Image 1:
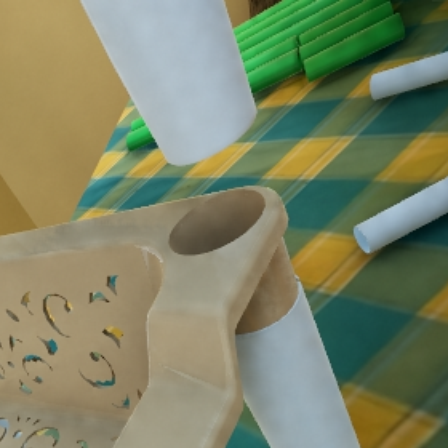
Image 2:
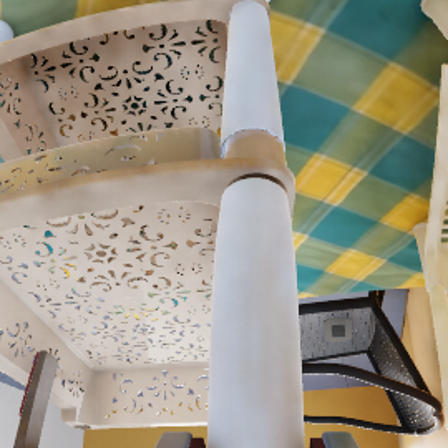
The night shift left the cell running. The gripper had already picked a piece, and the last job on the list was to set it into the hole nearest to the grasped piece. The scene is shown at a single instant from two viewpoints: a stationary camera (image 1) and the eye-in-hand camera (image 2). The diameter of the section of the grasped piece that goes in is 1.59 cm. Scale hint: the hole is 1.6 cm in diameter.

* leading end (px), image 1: (210, 136)
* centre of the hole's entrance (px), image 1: (214, 222)
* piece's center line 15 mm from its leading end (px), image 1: (171, 46)
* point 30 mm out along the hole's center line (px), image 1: (132, 45)
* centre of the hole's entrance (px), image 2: (255, 194)
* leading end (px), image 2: (254, 199)
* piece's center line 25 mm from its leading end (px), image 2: (254, 287)
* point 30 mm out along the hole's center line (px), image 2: (257, 288)
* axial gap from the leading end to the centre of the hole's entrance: 10 mm
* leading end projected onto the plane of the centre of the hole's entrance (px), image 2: (254, 171)
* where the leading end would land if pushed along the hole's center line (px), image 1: (232, 189)

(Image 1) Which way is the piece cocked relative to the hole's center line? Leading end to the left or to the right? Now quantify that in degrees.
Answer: 0.0°

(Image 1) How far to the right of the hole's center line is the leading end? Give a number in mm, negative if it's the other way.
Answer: 5

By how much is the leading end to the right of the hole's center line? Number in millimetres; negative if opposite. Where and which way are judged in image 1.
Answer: 5

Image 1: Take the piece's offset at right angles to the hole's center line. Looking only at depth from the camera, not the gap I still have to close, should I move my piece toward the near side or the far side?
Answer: Toward the near side.

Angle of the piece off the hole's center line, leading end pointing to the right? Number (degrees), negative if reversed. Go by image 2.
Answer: 0.4

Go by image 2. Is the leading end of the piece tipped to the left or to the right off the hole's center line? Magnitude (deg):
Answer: 0.4° right
